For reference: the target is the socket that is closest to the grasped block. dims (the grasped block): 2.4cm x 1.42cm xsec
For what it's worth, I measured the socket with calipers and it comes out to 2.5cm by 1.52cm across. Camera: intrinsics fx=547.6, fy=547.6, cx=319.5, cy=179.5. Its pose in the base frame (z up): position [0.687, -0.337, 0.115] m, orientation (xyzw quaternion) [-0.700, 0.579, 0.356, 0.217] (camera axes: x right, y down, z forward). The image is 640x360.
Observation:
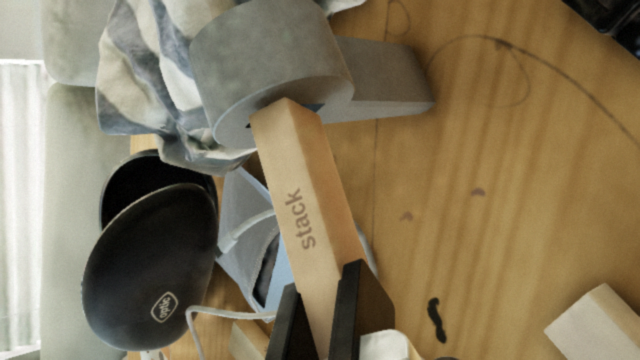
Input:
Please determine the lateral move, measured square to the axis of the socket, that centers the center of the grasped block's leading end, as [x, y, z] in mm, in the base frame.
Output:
[-4.0, 5.0, -5.8]
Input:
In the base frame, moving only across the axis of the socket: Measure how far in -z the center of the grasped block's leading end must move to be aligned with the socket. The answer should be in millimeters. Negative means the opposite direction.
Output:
6
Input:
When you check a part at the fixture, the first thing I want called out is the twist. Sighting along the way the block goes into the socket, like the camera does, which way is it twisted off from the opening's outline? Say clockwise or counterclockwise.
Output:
clockwise
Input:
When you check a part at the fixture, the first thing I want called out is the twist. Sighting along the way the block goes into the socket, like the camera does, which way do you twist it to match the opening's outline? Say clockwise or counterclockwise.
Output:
counterclockwise
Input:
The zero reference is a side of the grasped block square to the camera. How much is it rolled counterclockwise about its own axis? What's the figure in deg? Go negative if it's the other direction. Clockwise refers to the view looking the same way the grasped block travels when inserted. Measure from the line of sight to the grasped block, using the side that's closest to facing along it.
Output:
24
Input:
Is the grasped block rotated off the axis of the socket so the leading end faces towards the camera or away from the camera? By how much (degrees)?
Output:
1° away
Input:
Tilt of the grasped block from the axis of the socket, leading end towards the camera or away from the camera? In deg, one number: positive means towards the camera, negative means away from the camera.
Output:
-1
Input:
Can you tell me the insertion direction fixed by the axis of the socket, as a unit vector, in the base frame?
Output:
[0.79, 0.62, 0.00]
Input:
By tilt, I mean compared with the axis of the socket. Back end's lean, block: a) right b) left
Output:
b
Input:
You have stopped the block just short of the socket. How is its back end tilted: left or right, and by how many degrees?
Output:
Left, 4°
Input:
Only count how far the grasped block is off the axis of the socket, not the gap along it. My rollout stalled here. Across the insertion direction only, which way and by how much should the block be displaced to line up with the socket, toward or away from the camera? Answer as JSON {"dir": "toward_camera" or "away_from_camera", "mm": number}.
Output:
{"dir": "away_from_camera", "mm": 9}
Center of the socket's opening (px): (285, 115)
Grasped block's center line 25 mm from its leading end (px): (306, 186)
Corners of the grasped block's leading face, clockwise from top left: (246, 115), (285, 95), (319, 114), (284, 131)
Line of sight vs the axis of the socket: 68°
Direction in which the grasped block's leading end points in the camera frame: [-0.29, -0.92, 0.26]
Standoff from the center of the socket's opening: 3 mm
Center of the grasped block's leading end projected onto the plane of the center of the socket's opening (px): (281, 106)
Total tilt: 4°
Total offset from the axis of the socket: 9 mm
